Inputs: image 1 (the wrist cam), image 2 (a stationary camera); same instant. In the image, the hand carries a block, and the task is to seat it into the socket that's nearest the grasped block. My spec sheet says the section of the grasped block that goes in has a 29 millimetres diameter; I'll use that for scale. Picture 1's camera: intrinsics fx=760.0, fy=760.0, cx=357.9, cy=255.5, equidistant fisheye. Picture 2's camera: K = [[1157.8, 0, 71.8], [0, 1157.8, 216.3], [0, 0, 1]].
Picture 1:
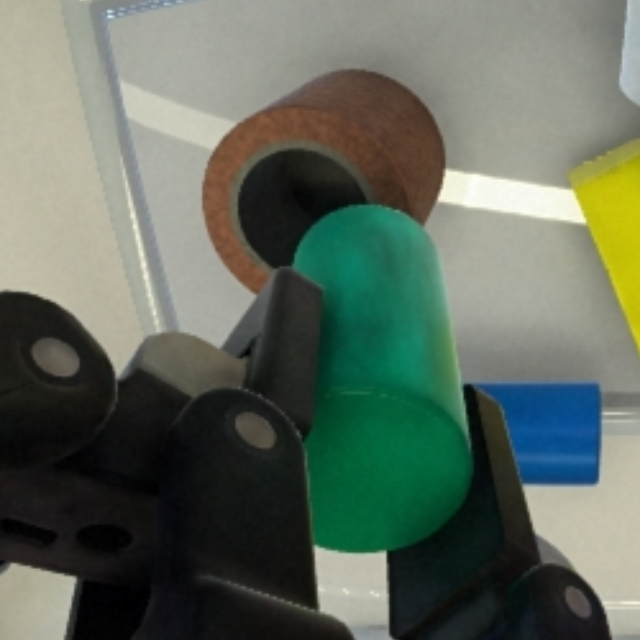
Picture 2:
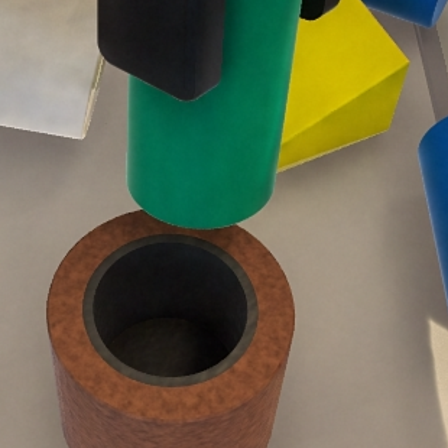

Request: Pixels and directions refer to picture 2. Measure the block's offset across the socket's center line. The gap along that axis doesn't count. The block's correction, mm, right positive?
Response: -4.6 mm
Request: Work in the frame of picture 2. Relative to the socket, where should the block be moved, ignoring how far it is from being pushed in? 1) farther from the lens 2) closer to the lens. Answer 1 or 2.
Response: 2
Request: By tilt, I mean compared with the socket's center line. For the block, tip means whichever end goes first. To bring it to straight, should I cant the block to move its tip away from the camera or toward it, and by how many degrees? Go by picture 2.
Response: Tip away from the camera, 14°
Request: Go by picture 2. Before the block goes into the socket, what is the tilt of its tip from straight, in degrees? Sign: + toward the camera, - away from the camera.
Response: +14°
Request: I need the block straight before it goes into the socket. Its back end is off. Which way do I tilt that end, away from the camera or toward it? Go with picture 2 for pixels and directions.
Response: Toward the camera.
